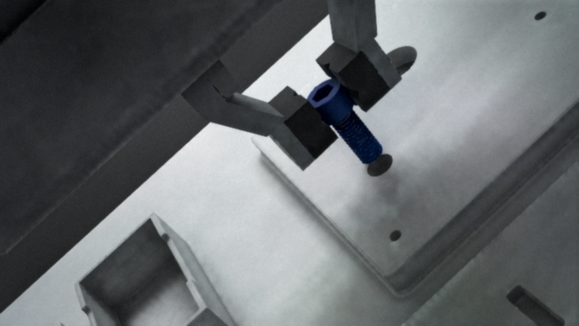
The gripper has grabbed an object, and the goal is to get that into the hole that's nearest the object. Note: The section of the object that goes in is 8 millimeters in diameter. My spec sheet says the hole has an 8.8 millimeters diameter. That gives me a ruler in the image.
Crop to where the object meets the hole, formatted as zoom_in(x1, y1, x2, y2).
zoom_in(300, 80, 430, 210)
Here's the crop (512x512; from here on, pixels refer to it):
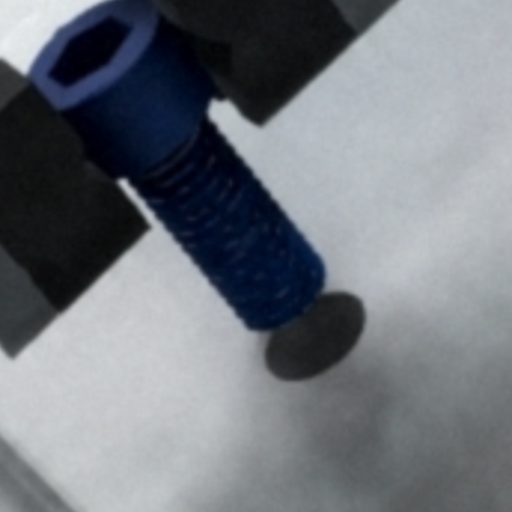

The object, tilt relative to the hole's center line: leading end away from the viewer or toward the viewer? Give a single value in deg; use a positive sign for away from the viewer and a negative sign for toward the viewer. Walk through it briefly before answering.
Leading end at (286, 296)
20 mm back along its center line: (148, 125)
If it were straight, that would be at (155, 128)
The difference has a component of 6.4 px away from the viewer
At about 6.9 px/mm, that's 6.4 / 6.9 = 0.9 mm
Its top leans asin(0.9 / 20) = 3° that way, so its leading end points toward the viewer
Answer: -3

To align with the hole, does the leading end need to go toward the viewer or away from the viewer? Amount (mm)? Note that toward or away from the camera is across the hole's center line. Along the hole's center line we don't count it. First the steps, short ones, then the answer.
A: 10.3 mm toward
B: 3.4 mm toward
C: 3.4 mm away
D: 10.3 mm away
Leading end at (286, 296), hole at (314, 335)
Gap along the axis ≈ 2.2 mm
Pushed straight in, it lands at (300, 314)
Its miss has a component of 25.7 px away from the viewer
Scale that way ≈ 7.47 px/mm
Offset = 25.7 / 7.47 = 3.4 mm
Answer: B

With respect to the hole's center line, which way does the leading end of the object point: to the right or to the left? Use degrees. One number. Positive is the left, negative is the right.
-1
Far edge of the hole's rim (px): (294, 309)
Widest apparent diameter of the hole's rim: 113 px
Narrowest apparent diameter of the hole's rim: 67 px
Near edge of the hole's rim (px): (335, 362)
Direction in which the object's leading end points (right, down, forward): [0.58, 0.65, 0.49]
